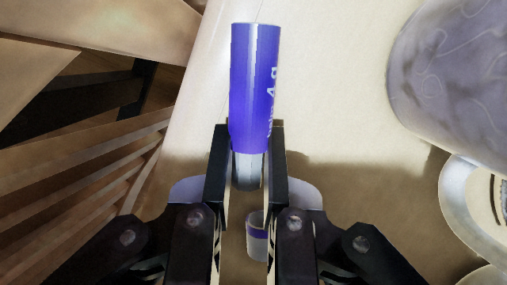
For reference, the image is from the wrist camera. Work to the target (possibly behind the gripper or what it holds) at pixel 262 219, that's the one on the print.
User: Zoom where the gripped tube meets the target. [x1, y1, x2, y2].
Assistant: [90, 35, 340, 285]
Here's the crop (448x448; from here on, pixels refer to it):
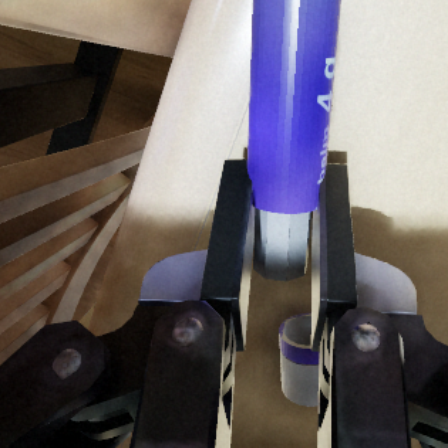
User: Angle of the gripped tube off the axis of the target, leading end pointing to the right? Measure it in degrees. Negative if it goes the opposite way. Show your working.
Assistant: Leading end at (280, 267)
50 mm back along its center line: (294, 58)
If it were straight, that would be at (273, 57)
The difference has a component of 20.9 px to the right
At about 4.69 px/mm, that's 20.9 / 4.69 = 4.5 mm
Its back end leans asin(4.5 / 50) = 5° that way, so its leading end points to the left
So: -5
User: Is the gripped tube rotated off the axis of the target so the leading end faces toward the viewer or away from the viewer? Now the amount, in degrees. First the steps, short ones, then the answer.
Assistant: If it were straight, the gripped tube would be seen about 63° from end-on
It's seen about 61° from end-on
Its back end leans 63 - 61 = 2° toward the viewer, so its leading end points away from the viewer
So: away, 2°
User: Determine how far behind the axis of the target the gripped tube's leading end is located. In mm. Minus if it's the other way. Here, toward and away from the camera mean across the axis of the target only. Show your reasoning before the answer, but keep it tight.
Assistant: Leading end at (280, 267), target at (309, 329)
Gap along the axis ≈ 27.2 mm
Pushed straight in, it lands at (283, 359)
Its miss has a component of 29.5 px toward the viewer
Scale that way ≈ 2.18 px/mm
Offset = 29.5 / 2.18 = 13.5 mm
So: -13.5
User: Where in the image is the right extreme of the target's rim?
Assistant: (335, 329)
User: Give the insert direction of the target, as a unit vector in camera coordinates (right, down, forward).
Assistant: [0.02, 0.95, 0.30]
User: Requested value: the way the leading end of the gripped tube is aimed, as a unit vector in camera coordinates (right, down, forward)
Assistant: [-0.07, 0.94, 0.34]
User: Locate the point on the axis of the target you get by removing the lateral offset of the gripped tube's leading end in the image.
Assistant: (308, 244)
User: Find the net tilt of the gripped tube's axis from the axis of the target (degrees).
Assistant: 6°
